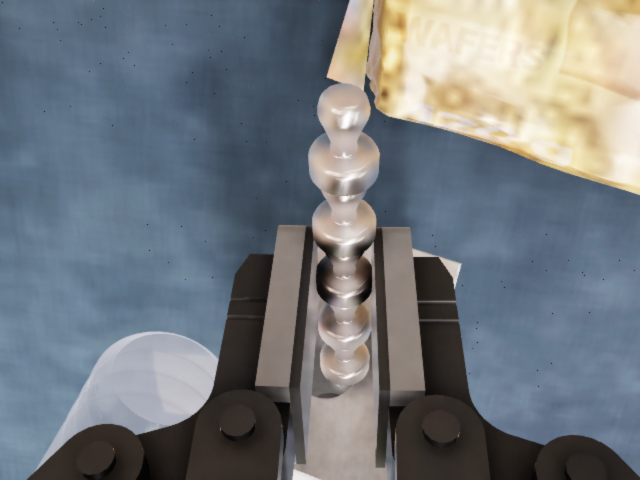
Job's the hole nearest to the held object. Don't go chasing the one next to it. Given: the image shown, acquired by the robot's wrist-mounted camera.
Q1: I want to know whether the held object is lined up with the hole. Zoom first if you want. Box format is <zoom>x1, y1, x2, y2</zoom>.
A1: <zoom>250, 230, 440, 420</zoom>
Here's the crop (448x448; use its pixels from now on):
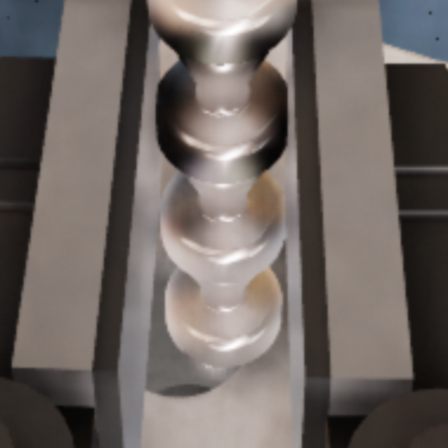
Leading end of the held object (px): (223, 318)
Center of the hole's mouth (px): (179, 325)
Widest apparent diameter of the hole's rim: 148 px
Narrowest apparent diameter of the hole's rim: 140 px
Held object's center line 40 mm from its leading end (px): (222, 68)
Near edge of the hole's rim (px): (182, 397)
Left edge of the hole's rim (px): (105, 328)
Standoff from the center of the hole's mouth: 1.6 mm
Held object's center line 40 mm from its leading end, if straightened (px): (220, 130)
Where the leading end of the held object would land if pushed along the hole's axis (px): (223, 324)
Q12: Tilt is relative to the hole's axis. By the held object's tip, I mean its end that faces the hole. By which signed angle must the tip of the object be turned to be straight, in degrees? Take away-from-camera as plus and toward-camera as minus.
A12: +8°
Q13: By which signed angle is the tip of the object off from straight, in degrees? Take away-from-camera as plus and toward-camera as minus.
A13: -8°
